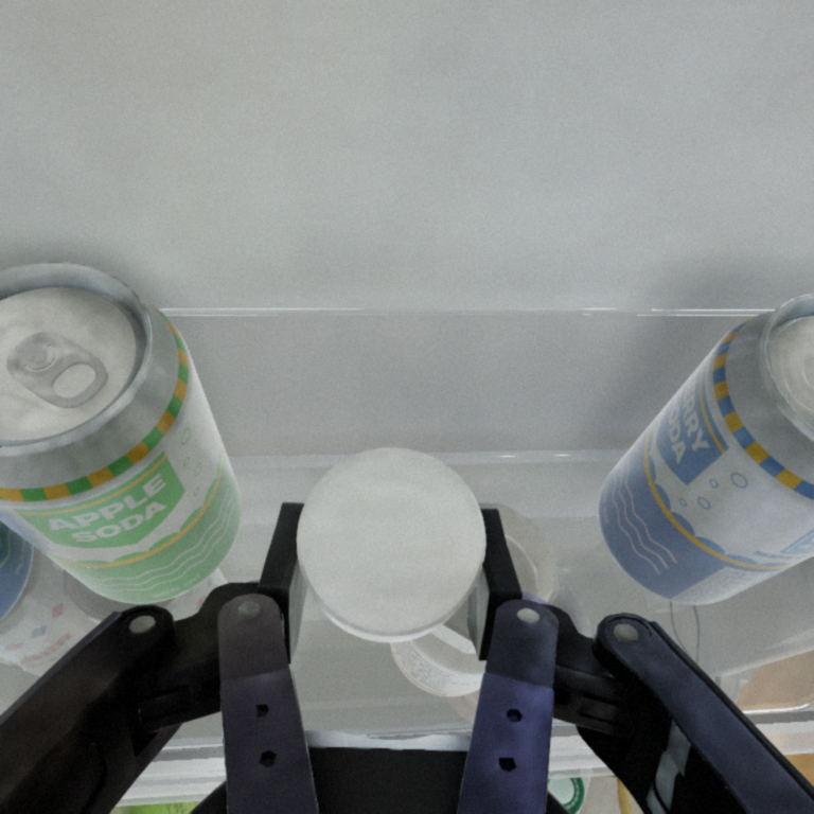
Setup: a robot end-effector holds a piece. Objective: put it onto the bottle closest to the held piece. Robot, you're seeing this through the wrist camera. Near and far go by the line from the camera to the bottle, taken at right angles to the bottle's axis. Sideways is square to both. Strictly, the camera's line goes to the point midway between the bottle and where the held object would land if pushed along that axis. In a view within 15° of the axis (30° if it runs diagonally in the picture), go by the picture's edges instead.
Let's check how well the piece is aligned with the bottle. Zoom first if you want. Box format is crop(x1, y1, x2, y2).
crop(150, 314, 650, 814)
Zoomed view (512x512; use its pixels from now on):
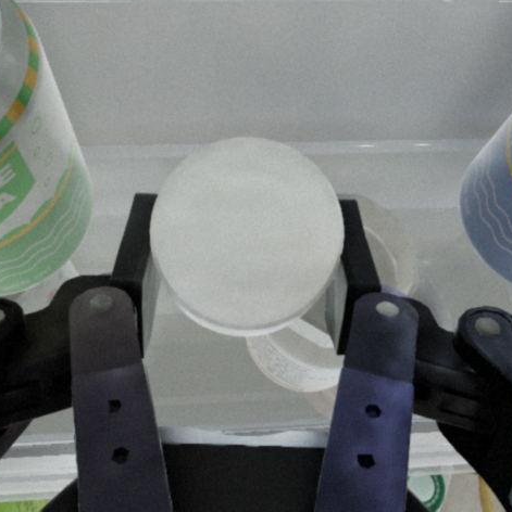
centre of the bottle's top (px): (346, 261)
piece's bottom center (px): (245, 242)
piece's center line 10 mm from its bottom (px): (246, 235)
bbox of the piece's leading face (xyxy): [156, 158, 334, 336]
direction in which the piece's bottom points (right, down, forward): [-0.05, 0.39, 0.92]
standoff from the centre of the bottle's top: 5.2 mm
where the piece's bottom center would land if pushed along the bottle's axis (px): (244, 249)
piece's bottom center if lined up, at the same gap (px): (350, 255)
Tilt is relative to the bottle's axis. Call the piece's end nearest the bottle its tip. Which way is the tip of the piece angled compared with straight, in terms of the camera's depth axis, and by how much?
Away from the camera, 8°
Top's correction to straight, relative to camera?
8° away from the camera.
